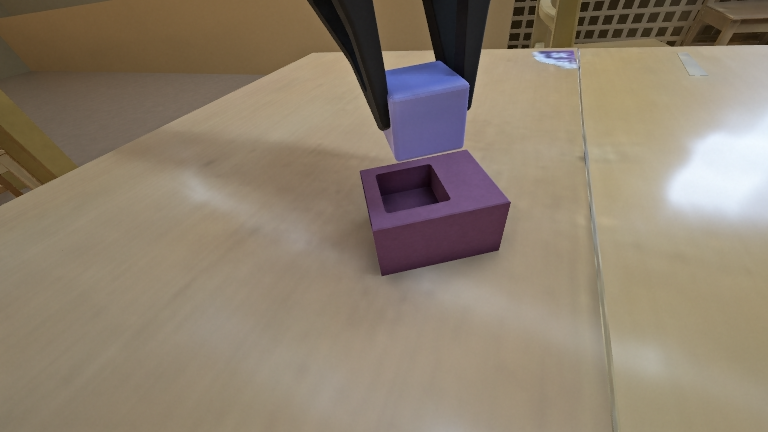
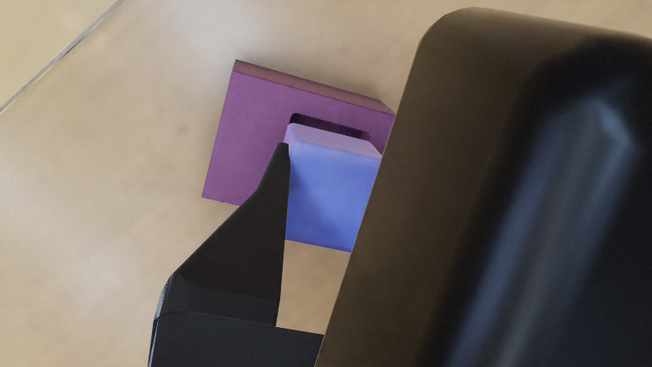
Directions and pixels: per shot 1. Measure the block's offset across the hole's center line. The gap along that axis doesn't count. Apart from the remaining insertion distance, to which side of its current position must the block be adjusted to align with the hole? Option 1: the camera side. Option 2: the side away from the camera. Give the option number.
2
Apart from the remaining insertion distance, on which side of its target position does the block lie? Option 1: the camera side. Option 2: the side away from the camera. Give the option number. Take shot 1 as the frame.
1
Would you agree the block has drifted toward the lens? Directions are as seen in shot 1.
Yes
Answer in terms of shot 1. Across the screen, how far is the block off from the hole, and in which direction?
5.6 mm to the right
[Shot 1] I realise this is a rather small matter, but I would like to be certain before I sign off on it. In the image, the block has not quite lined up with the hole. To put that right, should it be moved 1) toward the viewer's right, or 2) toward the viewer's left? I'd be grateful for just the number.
2
